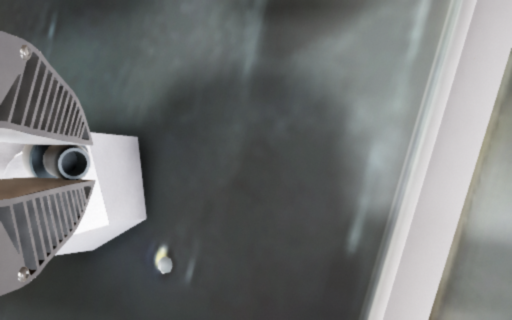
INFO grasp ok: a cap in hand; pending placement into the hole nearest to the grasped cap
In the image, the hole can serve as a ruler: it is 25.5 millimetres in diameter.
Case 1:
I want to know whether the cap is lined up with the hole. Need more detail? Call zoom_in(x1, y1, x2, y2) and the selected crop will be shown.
zoom_in(0, 40, 210, 250)
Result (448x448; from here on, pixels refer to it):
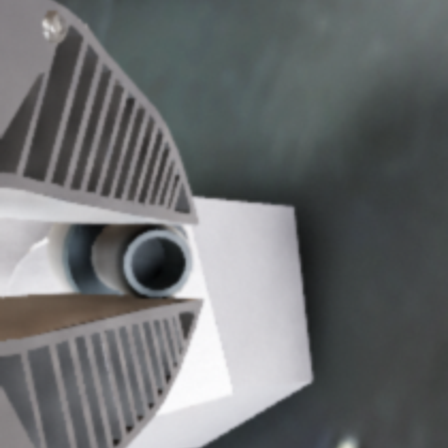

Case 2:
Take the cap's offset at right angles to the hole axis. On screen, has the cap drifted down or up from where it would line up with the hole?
Up

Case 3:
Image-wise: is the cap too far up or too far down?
Too far up

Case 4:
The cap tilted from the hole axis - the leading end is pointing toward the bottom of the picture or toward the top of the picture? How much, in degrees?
8 degrees up

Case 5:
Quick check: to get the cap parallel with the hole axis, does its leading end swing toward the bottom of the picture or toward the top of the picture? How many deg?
8 degrees down

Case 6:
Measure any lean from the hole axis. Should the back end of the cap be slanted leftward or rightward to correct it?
It should be slanted leftward.

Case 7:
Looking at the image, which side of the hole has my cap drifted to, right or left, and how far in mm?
Right, 2.7 mm
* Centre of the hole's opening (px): (87, 302)
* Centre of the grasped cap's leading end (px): (109, 249)
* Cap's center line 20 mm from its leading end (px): (139, 258)
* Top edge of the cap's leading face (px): (112, 189)
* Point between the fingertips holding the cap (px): (115, 259)
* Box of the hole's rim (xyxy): [6, 228, 164, 377]
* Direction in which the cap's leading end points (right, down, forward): [-0.54, -0.07, 0.84]
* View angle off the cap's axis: 13 degrees
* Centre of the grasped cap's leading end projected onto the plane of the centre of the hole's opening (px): (105, 251)
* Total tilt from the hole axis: 10 degrees
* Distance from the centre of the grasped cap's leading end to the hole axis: 9.1 mm
